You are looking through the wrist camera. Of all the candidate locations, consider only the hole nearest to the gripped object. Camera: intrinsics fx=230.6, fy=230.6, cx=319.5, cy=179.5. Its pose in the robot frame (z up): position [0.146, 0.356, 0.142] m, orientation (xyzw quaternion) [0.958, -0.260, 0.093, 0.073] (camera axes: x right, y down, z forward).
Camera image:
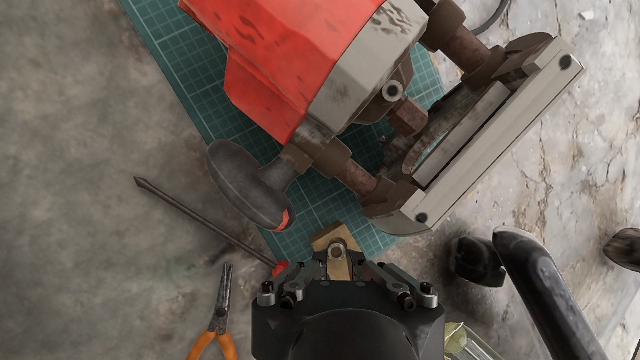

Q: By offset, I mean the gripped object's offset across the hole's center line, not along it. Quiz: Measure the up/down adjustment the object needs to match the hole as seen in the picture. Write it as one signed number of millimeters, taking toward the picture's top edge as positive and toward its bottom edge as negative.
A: +2.4 mm
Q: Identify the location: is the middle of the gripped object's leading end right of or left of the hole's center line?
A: left
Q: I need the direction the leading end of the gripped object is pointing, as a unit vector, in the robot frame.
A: [0.09, -0.30, -0.95]
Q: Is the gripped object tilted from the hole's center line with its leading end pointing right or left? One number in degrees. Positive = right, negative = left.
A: 3
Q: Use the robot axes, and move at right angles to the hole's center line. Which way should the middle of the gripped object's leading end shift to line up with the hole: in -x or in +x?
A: +x
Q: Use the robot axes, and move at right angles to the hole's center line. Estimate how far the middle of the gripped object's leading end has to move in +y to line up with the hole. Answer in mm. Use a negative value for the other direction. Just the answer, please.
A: 0.6
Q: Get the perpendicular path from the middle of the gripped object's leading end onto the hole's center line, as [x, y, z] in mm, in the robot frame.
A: [3.4, 0.6, -0.2]
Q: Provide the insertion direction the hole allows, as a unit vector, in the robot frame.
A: [0.00, -0.36, -0.93]
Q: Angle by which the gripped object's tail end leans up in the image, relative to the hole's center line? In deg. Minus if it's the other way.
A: -6
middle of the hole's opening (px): (337, 246)
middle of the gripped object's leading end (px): (335, 249)
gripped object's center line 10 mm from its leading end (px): (336, 251)
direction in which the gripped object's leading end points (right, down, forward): [0.02, 0.12, 0.99]
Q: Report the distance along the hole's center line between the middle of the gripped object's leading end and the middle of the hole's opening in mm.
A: Unclear when looking along the axis: roughly 0 to 25 mm. A look from the side would settle it.
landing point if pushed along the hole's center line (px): (335, 249)
